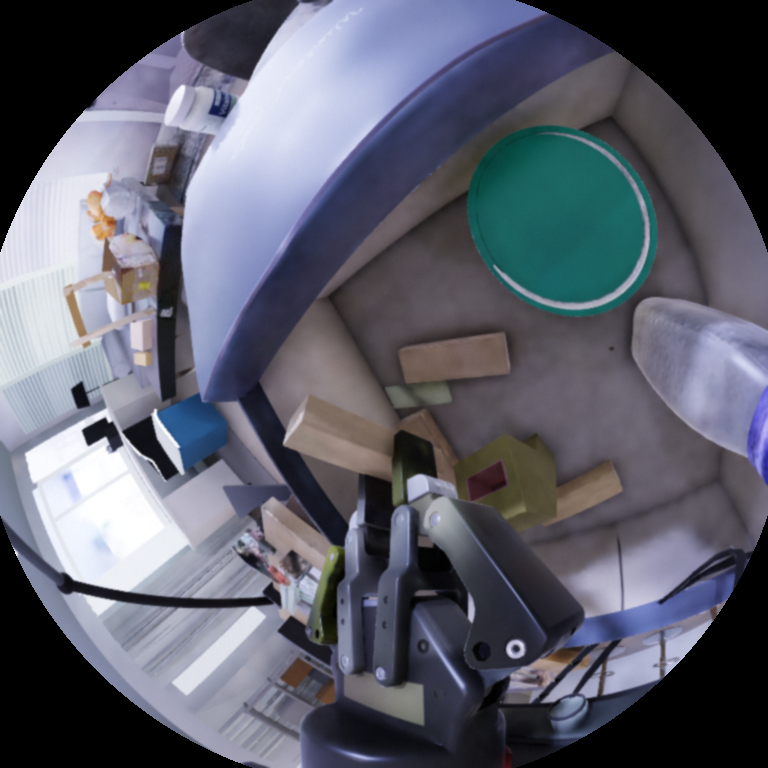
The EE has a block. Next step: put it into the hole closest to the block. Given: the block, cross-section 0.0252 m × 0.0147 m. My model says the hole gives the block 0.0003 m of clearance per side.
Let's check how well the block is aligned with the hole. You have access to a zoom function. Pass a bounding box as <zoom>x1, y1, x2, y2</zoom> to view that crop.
<zoom>220, 340, 540, 660</zoom>
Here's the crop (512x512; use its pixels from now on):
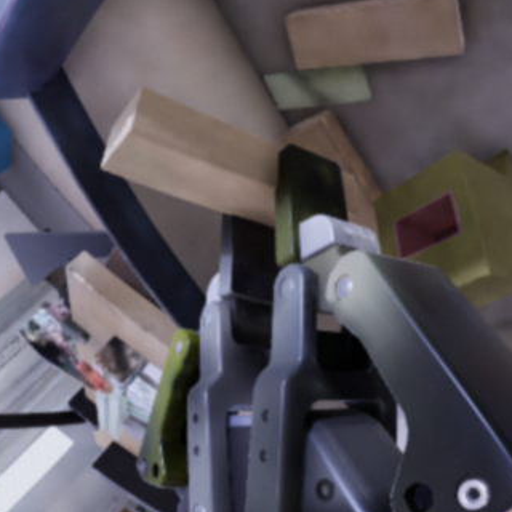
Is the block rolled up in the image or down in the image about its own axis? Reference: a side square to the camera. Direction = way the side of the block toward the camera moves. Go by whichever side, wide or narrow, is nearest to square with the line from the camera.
Up
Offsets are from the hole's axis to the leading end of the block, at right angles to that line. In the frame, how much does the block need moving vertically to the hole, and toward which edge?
4.0 mm, toward the top edge
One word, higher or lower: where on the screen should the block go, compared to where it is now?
higher
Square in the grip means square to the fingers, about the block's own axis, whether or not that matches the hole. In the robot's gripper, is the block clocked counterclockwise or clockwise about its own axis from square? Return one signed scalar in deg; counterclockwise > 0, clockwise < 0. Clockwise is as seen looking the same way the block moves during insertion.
-6
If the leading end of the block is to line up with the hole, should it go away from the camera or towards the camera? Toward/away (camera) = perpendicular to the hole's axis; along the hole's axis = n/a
Towards
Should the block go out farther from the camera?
No
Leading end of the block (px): (331, 208)
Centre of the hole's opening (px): (425, 226)
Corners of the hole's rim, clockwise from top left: (395, 222), (449, 192), (459, 231), (401, 258)
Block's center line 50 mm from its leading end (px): (200, 161)
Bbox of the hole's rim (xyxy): [395, 192, 459, 258]
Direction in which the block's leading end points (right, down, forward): [0.83, 0.41, 0.39]
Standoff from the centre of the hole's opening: 31.7 mm
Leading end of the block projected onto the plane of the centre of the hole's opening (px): (391, 227)
